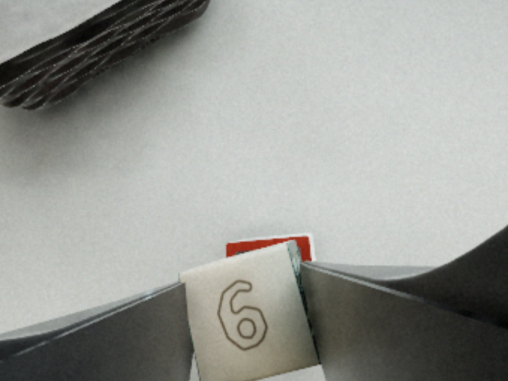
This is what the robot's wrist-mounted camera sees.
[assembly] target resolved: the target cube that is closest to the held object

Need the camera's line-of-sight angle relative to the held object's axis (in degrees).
14°

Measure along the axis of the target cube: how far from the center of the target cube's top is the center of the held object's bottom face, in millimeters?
Can't tell exactly from nearly end-on: probably 0 to 10 mm. A look from the side would settle it.

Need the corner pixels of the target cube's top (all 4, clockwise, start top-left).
(224, 242), (309, 234), (319, 328), (230, 333)

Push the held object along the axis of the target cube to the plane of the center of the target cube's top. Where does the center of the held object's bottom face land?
(265, 293)

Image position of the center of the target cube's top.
(270, 283)

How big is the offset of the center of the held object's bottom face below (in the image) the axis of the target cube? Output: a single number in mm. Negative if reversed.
3.3

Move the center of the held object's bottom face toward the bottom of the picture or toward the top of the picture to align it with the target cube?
up

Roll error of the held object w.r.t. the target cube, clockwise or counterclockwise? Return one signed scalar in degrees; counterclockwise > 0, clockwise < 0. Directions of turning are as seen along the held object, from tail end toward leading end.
10

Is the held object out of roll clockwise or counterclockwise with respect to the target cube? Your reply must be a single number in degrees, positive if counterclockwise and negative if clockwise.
10

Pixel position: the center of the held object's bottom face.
(264, 294)

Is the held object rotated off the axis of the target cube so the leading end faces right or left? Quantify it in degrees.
left, 1°

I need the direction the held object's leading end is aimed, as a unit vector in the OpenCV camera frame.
[0.14, 0.19, 0.97]

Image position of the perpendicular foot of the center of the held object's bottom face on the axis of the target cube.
(269, 284)

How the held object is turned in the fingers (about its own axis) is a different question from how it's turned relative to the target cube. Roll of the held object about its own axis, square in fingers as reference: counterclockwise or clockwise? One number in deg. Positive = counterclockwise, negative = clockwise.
7

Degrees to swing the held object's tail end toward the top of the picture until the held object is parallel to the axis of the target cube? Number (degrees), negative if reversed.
0

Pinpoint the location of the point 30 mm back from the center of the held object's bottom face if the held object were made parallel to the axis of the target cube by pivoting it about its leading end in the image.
(244, 318)
